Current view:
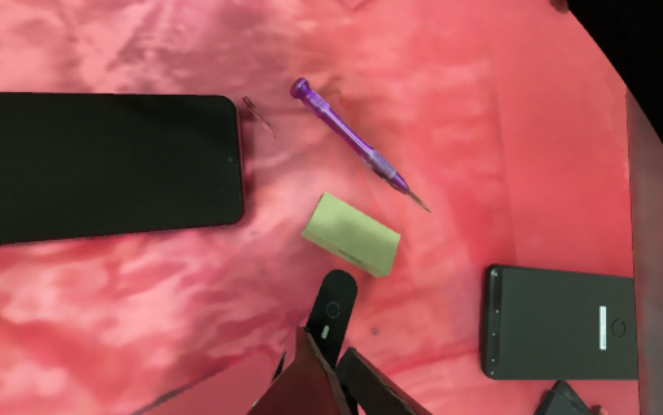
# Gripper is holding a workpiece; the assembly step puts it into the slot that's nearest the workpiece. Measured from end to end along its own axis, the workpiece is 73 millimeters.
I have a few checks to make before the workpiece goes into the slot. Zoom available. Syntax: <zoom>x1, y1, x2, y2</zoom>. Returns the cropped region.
<zoom>260, 190, 460, 390</zoom>
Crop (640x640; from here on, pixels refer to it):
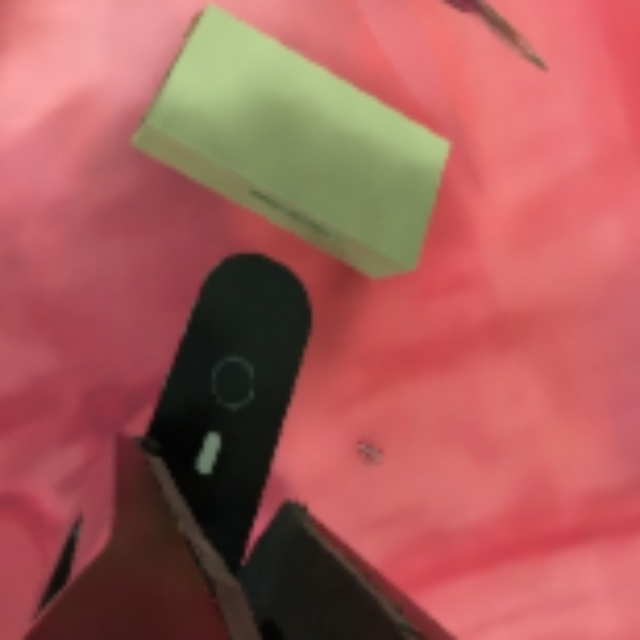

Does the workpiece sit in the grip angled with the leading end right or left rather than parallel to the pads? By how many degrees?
0 deg

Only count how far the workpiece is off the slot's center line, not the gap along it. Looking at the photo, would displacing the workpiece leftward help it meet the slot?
No

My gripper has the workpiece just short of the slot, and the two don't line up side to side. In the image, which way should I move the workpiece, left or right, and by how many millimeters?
Right, 1.6 mm

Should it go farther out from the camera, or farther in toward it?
Farther out from the camera, 9.0 mm.

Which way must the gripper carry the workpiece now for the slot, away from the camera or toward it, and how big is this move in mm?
Away from the camera, 9.0 mm.

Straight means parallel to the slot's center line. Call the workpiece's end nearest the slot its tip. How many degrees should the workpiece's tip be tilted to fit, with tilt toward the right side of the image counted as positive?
2°

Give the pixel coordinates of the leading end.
[272, 259]

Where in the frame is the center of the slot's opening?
[299, 217]

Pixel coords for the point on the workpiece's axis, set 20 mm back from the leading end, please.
[225, 399]

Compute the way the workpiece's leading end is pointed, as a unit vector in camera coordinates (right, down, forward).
[0.34, -0.81, 0.48]

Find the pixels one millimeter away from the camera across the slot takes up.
2.2

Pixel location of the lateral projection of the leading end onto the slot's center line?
[276, 279]

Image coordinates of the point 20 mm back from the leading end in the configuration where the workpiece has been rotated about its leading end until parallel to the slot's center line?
[220, 396]

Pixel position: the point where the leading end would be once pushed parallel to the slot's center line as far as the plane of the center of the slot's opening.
[297, 194]
